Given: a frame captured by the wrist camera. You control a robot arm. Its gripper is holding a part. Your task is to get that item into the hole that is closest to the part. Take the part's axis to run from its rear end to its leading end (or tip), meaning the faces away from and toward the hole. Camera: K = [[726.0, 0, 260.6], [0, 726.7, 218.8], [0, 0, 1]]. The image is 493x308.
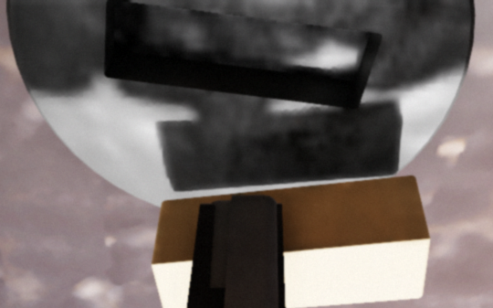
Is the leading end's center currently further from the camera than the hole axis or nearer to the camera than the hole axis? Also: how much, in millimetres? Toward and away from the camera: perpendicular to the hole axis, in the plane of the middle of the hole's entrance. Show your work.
Leading end at (288, 216), hole at (239, 56)
Gap along the axis ≈ 12.8 mm
Pushed straight in, it lands at (288, 168)
Its miss has a component of 109.4 px further from the camera
Scale that way ≈ 4.93 px/mm
Offset = 109.4 / 4.93 = 22.2 mm
Answer: 22.2 mm further

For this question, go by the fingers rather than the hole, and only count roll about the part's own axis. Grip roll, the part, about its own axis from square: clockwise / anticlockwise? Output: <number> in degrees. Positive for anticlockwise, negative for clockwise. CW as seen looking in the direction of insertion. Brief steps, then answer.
Across its leading end, its midline runs from (166, 227) to (414, 204)
Square in the fingers, that would run from (164, 216) to (412, 215)
So it's rolled about 7° anticlockwise
Answer: 7

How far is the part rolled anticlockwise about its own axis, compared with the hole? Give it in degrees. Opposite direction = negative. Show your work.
Across its leading end, its midline runs from (166, 227) to (414, 204)
Matched to the hole, that would run from (164, 203) to (409, 228)
So it's rolled about 15° anticlockwise
Answer: 15

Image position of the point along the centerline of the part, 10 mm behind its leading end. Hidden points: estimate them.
(289, 258)

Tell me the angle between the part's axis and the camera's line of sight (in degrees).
42

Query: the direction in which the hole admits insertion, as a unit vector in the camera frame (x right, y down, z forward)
[0.03, -0.67, 0.74]

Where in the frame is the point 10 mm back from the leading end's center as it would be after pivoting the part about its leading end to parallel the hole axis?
(288, 258)
